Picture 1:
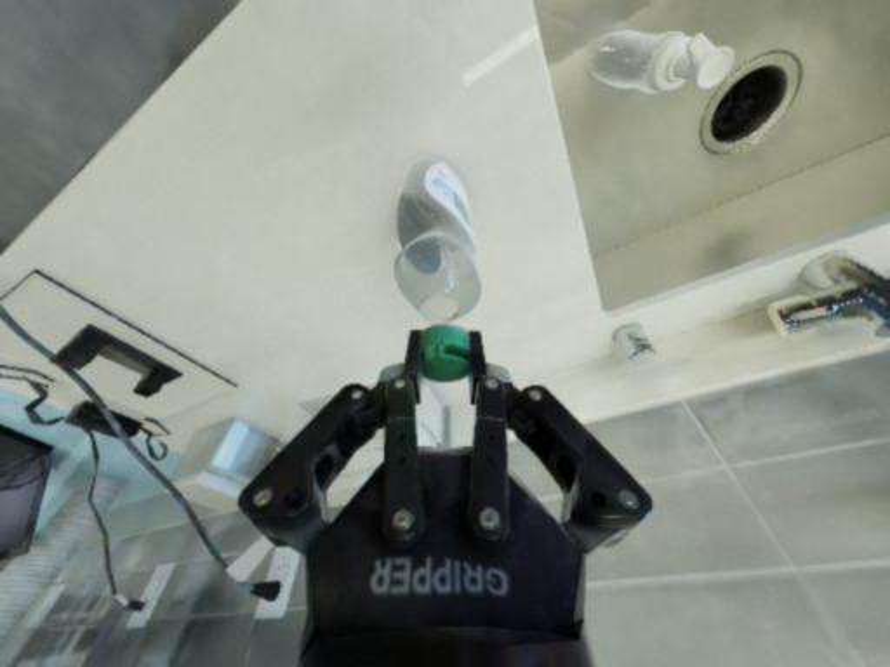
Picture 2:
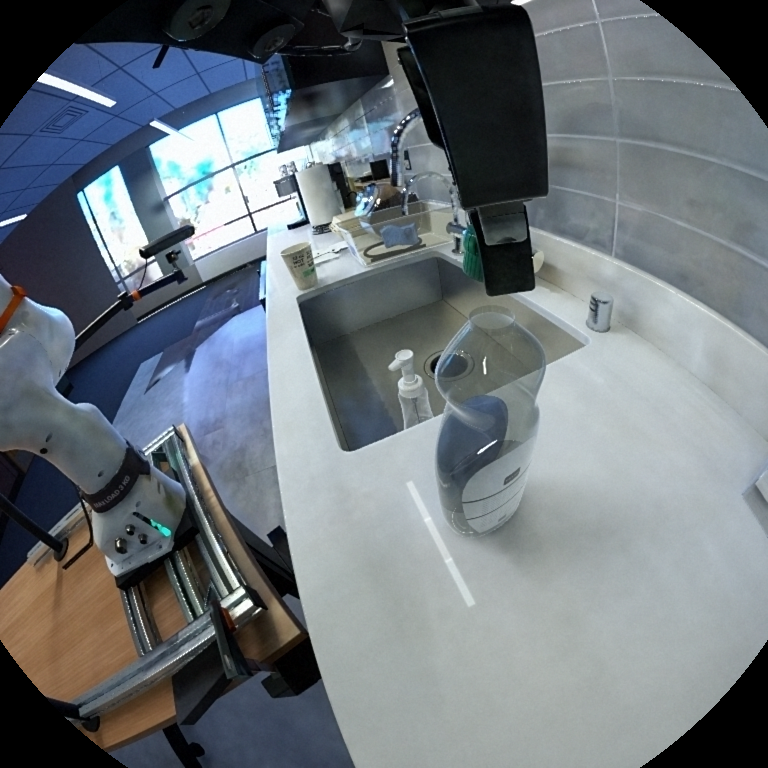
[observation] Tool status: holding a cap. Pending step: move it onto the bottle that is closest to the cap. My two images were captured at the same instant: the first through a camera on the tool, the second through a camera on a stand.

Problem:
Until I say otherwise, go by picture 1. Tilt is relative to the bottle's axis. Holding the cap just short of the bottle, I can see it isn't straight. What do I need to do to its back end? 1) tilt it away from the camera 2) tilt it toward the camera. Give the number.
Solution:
2
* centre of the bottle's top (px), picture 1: (439, 307)
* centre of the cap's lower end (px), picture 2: (493, 272)
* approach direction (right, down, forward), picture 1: [-0.02, -0.70, 0.71]
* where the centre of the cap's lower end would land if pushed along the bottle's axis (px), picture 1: (444, 309)
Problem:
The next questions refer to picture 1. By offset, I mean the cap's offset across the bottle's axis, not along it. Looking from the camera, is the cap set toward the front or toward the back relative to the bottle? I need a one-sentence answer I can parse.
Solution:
It is set toward the back.
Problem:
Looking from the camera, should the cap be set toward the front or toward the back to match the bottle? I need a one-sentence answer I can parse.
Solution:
It should be set toward the front.
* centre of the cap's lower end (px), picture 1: (444, 339)
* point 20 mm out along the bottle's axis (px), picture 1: (439, 328)
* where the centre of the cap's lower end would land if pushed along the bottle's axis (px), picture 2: (495, 320)
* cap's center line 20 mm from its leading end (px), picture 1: (444, 370)
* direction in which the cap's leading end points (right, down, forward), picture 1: [0.00, -0.82, 0.57]
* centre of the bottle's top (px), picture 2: (491, 323)
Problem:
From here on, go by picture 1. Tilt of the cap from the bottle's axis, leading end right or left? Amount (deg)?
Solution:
right, 1 degree
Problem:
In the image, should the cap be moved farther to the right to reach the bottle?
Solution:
No
